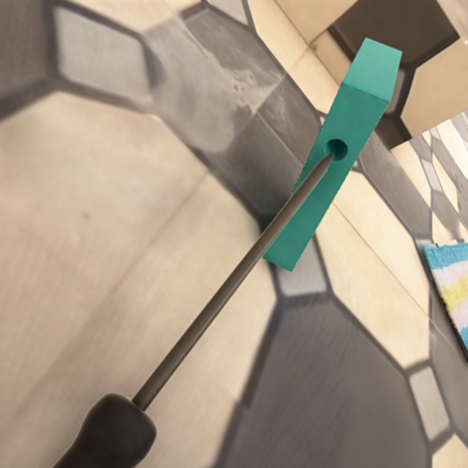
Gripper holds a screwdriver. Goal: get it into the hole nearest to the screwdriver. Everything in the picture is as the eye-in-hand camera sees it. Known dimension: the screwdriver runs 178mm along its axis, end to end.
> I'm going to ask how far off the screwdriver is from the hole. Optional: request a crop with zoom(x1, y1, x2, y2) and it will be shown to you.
zoom(280, 110, 380, 210)
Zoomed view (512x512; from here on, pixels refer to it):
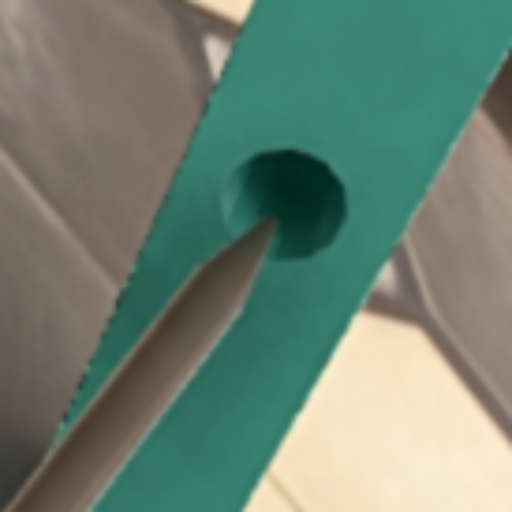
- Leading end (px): (270, 221)
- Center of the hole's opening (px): (283, 206)
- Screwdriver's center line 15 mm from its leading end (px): (171, 350)
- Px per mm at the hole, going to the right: 13.6
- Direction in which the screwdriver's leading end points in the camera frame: [0.58, -0.70, 0.42]
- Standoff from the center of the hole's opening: 3.6 mm
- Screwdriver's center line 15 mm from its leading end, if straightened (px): (227, 326)
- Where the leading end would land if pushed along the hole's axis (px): (280, 198)

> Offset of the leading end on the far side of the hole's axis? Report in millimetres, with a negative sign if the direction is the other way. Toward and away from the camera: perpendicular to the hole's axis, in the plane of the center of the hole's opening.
-0.5

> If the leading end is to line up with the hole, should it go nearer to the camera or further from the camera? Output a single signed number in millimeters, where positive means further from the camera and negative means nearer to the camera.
0.5

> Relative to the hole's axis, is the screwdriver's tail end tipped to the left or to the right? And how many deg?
11.1° left

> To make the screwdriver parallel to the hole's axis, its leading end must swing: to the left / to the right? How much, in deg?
11.1° left

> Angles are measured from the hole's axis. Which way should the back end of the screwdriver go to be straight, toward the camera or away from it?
Toward the camera, by 15.3°.

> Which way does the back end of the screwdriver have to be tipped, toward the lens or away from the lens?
Toward the lens

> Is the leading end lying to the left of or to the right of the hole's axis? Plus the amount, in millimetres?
0.4 mm left
